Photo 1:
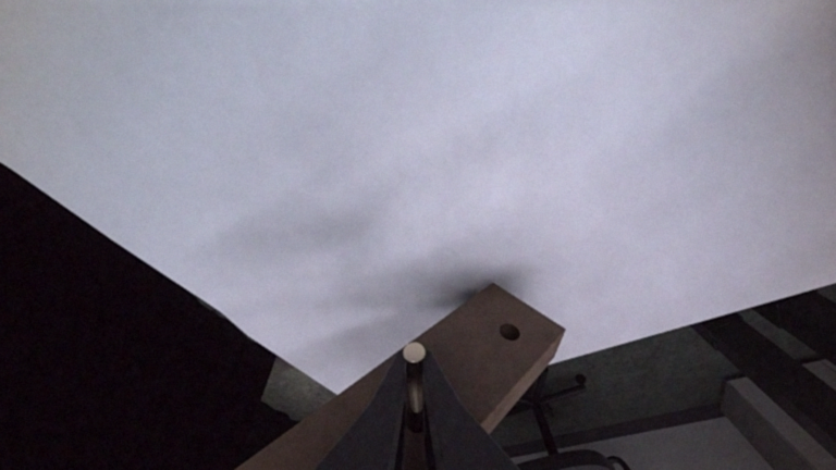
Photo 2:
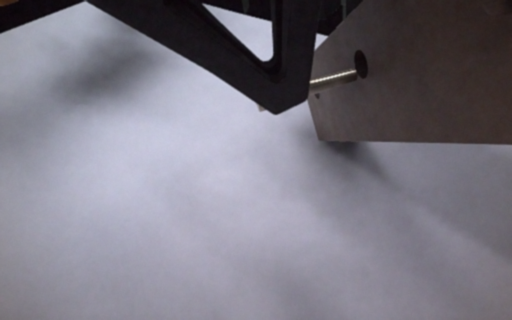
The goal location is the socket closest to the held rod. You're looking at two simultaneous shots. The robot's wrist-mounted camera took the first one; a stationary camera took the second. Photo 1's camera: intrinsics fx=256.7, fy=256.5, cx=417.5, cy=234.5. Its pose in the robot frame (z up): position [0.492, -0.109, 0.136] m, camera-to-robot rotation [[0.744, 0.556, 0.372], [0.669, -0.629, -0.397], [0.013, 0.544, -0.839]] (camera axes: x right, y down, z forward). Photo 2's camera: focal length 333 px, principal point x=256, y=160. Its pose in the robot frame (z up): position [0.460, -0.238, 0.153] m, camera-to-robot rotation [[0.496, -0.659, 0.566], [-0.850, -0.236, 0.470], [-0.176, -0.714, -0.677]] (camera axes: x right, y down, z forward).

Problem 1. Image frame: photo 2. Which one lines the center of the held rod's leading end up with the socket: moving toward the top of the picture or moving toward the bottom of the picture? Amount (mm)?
up, 2.8 mm
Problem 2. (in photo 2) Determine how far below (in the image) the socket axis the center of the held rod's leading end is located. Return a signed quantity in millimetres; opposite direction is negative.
2.8
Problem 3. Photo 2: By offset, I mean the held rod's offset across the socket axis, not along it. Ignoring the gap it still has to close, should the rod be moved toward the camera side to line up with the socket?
Yes
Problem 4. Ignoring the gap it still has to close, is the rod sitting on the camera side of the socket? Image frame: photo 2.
No
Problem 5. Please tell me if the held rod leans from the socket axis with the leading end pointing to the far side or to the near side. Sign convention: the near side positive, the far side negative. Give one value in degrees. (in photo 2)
1
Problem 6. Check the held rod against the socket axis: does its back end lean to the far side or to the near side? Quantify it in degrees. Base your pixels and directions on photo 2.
far side, 1°
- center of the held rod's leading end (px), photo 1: x=416, y=406
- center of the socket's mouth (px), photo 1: x=417, y=417
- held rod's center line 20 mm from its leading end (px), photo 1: x=415, y=382
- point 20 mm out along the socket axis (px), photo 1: x=415, y=394
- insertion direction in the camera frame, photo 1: [0.04, 0.84, 0.54]
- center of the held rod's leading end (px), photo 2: x=355, y=73
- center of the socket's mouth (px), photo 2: x=360, y=64
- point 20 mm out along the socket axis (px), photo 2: x=311, y=78
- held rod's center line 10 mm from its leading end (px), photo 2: x=330, y=80
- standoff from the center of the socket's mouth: 2.3 mm
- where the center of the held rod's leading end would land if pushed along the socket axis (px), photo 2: x=360, y=72
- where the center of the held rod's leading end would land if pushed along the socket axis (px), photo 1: x=417, y=409
